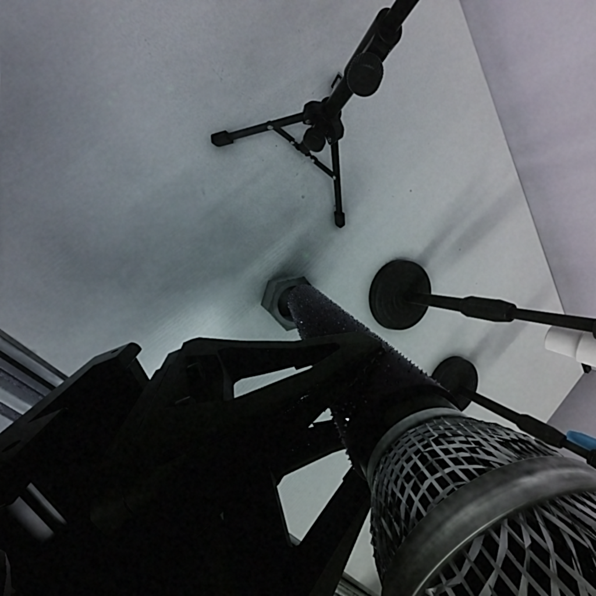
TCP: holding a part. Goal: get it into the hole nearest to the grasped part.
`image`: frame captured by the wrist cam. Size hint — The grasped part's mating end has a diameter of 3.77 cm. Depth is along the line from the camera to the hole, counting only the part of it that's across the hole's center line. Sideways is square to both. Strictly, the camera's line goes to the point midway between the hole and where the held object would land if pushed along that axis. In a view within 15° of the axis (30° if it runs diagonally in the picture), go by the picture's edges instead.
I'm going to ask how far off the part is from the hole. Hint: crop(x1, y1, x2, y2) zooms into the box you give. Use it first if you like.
crop(260, 230, 390, 360)
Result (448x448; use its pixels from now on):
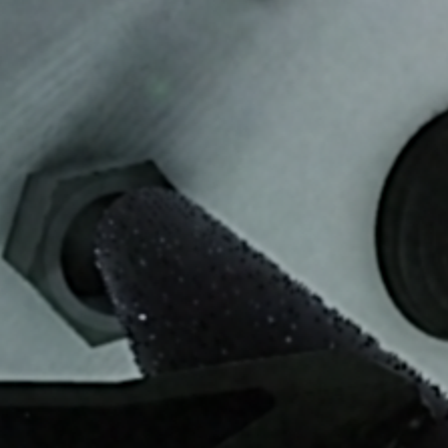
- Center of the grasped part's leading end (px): [150, 241]
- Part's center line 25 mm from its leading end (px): [166, 262]
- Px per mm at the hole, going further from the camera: 2.8
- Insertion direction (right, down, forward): [-0.32, -0.13, 0.94]
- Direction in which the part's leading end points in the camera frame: [-0.16, -0.24, 0.96]
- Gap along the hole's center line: 15.8 mm
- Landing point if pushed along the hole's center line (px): [133, 234]
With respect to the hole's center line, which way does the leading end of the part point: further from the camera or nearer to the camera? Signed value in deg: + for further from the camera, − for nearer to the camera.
6
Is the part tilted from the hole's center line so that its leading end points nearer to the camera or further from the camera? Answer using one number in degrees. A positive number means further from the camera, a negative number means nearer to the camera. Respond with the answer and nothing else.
6
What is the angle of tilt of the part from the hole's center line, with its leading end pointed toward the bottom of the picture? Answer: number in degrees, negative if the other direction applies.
-10
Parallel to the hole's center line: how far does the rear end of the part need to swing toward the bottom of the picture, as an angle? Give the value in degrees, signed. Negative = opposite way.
-10
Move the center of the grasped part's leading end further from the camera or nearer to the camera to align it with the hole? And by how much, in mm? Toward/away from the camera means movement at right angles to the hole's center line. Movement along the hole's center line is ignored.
0.8 mm nearer
